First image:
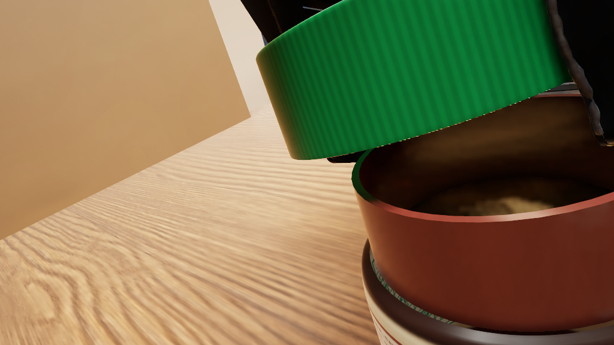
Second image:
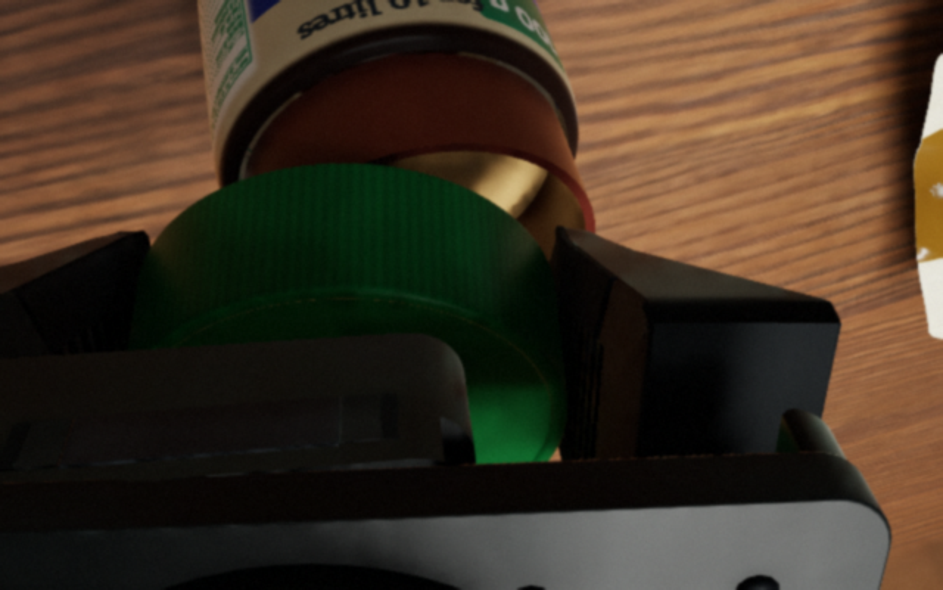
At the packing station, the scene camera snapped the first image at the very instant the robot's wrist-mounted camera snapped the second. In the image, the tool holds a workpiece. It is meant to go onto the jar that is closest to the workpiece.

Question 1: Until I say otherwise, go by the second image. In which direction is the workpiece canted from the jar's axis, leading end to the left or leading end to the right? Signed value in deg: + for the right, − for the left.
9

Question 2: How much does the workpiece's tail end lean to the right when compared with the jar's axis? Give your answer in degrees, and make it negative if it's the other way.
-9

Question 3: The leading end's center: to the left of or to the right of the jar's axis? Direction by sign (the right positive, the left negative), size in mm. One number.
-15

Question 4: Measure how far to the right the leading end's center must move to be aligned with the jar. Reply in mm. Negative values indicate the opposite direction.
15

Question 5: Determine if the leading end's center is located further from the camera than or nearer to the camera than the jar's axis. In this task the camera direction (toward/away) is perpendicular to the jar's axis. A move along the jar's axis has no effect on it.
nearer

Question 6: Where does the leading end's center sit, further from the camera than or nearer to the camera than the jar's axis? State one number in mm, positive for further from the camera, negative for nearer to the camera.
-3

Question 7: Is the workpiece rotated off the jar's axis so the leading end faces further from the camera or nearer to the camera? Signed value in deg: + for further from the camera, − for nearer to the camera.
4

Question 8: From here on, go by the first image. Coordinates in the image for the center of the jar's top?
(493, 143)

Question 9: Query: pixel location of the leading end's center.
(429, 104)

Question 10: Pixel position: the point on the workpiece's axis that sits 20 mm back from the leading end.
(402, 17)

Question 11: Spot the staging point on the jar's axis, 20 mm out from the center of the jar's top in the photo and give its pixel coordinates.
(478, 44)

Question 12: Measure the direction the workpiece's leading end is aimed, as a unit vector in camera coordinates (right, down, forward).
[0.35, 0.92, 0.18]

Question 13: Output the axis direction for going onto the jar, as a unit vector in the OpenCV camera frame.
[0.29, 0.89, 0.34]

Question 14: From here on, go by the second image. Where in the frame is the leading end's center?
(350, 313)

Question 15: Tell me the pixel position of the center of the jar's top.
(429, 267)

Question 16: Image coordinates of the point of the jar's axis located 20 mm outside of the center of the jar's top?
(454, 362)

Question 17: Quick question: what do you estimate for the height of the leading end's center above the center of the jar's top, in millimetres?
8 mm

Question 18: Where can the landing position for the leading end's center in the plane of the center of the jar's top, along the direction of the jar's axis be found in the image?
(342, 275)

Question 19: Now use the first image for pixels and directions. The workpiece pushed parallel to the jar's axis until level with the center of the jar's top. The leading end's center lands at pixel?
(435, 136)

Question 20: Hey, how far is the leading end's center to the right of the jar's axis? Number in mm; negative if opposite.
-11

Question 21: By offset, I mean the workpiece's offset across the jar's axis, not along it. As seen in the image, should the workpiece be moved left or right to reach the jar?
Right
